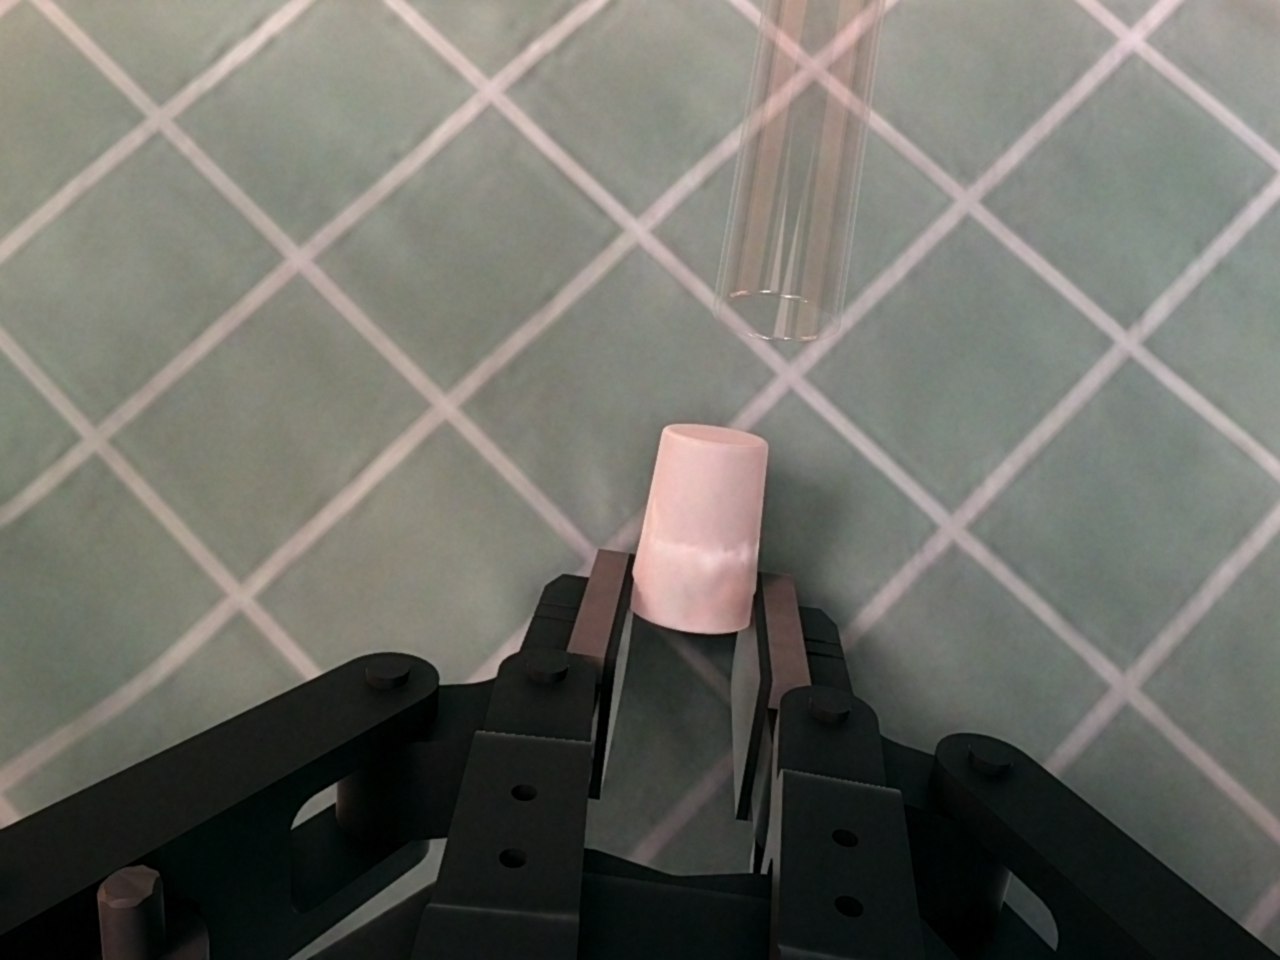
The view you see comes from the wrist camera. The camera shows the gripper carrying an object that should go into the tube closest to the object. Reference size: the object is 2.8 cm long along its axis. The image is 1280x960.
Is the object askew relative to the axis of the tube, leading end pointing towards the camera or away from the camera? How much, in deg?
towards, 24°

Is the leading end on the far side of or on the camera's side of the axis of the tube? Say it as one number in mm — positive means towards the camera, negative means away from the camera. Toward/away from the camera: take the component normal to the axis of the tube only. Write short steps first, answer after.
Leading end at (716,433), tube at (775,320)
Gap along the axis ≈ 19.9 mm
Pushed straight in, it lands at (735,308)
Its miss has a component of 5.9 px towards the camera
Scale that way ≈ 2.37 px/mm
Offset = 5.9 / 2.37 = 2.5 mm
Answer: 2.5

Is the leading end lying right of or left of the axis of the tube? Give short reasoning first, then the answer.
Leading end at (716,433), tube at (775,320)
Gap along the axis ≈ 19.9 mm
Pushed straight in, it lands at (735,308)
Its miss has a component of 40.9 px left
Scale that way ≈ 6.54 px/mm
Offset = 40.9 / 6.54 = 6.3 mm
Answer: left

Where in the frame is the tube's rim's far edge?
(771,340)

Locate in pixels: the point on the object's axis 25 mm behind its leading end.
(692,592)

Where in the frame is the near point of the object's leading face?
(713,442)

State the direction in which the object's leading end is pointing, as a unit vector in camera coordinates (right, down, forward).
[0.13, -0.97, -0.21]

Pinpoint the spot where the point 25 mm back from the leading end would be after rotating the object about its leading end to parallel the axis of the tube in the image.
(689,599)
